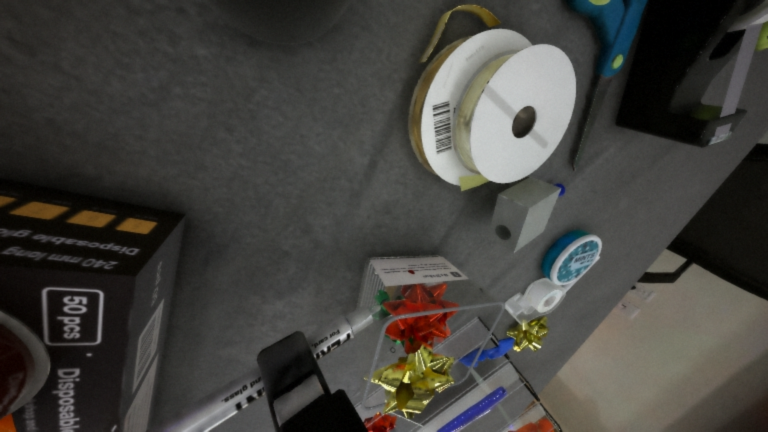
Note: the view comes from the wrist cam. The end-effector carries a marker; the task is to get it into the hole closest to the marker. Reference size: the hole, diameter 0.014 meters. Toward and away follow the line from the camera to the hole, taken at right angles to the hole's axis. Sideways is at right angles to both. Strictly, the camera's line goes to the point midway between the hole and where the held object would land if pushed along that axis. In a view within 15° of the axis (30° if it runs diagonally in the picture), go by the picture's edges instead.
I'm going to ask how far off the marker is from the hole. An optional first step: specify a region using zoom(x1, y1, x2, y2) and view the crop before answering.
zoom(290, 130, 560, 400)
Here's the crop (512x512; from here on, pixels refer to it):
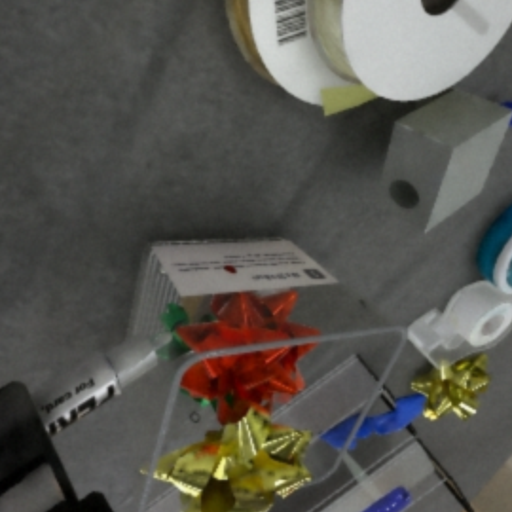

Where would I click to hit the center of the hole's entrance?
(403, 194)

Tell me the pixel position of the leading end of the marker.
(171, 334)

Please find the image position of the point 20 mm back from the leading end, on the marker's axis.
(116, 368)

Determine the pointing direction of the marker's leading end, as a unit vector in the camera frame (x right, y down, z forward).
[0.82, -0.32, 0.48]

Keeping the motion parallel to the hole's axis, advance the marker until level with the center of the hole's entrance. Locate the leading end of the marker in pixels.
(406, 184)

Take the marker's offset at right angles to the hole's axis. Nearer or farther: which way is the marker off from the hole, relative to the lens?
Nearer

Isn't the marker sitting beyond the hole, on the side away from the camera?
No

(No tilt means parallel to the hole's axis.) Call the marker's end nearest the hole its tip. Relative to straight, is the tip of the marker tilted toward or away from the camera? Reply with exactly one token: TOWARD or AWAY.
AWAY

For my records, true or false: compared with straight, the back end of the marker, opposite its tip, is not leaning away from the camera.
True

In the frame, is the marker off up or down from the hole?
up

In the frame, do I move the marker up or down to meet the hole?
down

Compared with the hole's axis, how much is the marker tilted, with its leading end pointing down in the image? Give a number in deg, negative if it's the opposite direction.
+1
